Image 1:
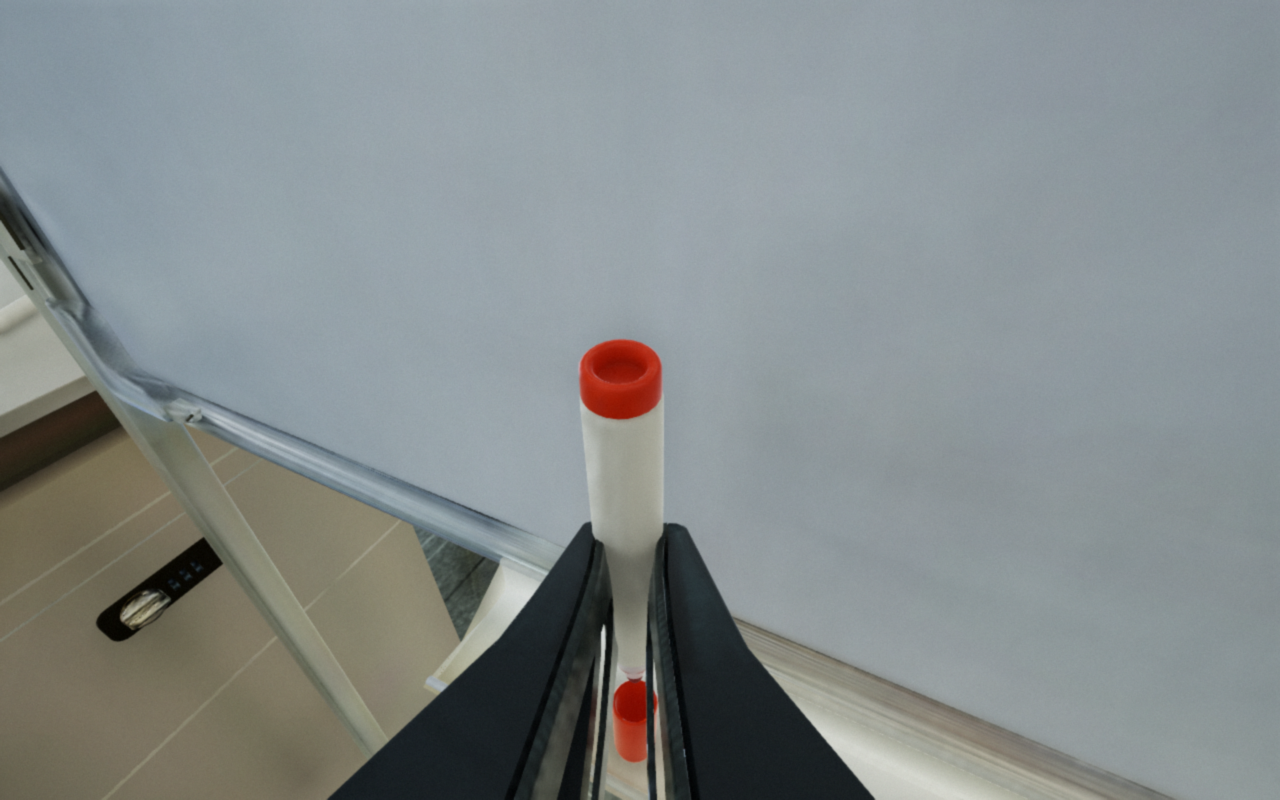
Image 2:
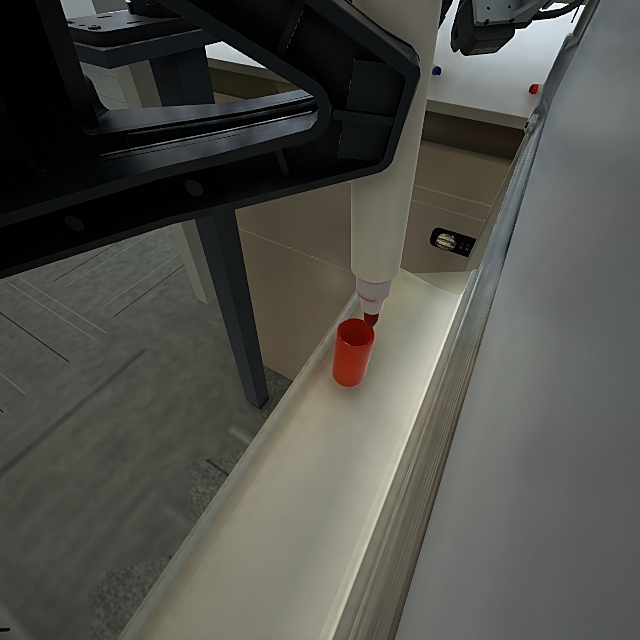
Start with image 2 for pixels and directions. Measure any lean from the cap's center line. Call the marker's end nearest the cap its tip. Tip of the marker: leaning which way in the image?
Right

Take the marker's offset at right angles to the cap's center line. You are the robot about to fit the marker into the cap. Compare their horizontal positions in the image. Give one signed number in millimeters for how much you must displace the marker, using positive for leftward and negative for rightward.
+3.5 mm

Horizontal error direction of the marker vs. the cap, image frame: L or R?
R

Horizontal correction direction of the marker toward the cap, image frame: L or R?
L
